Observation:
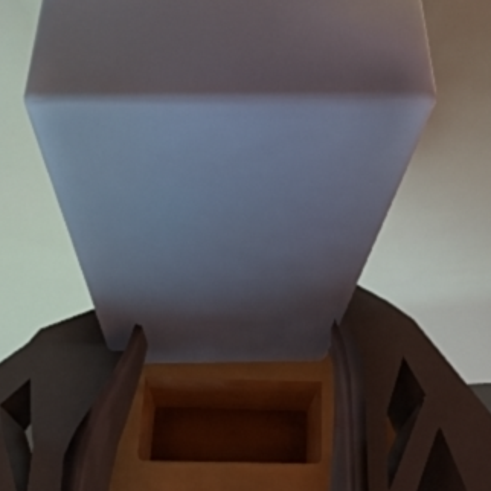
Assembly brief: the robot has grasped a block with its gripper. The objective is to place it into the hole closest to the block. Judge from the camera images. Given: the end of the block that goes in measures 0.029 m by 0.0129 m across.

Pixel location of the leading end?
(220, 323)

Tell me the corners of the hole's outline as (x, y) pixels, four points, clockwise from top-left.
(143, 376), (321, 381), (324, 465), (137, 460)

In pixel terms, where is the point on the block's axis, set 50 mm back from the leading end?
(229, 87)

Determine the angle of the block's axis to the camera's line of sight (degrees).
22.2°

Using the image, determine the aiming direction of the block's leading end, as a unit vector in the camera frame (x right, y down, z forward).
[-0.03, 0.47, 0.88]

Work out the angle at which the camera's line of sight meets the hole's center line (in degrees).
11.7°

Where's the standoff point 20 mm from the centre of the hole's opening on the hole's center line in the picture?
(234, 390)

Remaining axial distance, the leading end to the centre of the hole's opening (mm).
Can't tell exactly when looking along the axis: roughly 15 to 28 mm. A look from the side would settle it.

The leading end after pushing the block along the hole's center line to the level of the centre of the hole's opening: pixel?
(219, 370)

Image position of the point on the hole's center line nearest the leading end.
(235, 383)

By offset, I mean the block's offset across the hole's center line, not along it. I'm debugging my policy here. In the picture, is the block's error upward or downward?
Upward

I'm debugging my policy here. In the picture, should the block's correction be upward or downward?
Downward

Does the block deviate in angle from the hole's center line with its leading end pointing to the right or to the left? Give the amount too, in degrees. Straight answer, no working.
Left, 0.5°

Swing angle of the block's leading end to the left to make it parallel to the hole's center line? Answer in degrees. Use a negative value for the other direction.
-0.5

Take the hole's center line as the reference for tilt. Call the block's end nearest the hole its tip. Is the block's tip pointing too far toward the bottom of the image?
Yes

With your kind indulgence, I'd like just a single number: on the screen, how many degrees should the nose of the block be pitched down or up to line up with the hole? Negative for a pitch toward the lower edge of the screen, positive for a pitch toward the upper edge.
+3.5°

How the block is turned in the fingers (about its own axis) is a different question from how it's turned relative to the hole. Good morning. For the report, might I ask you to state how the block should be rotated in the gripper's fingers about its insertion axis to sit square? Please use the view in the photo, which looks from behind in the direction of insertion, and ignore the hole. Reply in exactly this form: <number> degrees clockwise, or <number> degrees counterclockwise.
1.8 degrees clockwise

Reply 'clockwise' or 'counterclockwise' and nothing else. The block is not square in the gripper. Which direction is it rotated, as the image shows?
counterclockwise

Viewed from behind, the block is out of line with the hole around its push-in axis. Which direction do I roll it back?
Clockwise

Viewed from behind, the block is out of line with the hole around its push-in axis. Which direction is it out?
Counterclockwise
